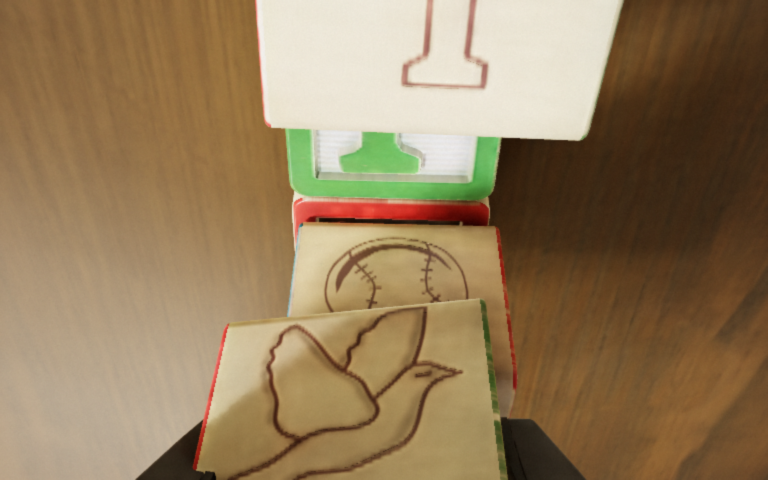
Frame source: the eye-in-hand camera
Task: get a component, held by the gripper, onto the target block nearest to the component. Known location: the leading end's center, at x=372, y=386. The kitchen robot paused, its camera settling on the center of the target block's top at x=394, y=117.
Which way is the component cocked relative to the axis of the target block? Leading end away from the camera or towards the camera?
away
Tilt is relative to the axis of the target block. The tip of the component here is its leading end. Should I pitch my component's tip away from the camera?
No.
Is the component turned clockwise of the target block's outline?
No.
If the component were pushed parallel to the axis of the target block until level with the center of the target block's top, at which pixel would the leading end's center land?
x=377, y=222
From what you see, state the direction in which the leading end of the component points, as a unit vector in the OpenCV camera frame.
[0.01, -0.63, 0.77]
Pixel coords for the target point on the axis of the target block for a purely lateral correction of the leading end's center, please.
x=393, y=281
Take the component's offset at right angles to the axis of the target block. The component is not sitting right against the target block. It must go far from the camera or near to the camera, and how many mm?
Near to the camera, by 20 mm.
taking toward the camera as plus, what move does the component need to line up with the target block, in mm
+20 mm
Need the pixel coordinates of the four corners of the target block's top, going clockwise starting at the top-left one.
x=274, y=12, x=521, y=19, x=493, y=203, x=288, y=198
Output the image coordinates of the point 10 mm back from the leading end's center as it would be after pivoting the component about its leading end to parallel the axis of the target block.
x=370, y=457
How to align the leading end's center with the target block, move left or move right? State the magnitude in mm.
right, 2 mm
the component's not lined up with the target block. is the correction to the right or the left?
to the right
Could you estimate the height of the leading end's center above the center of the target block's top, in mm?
31 mm
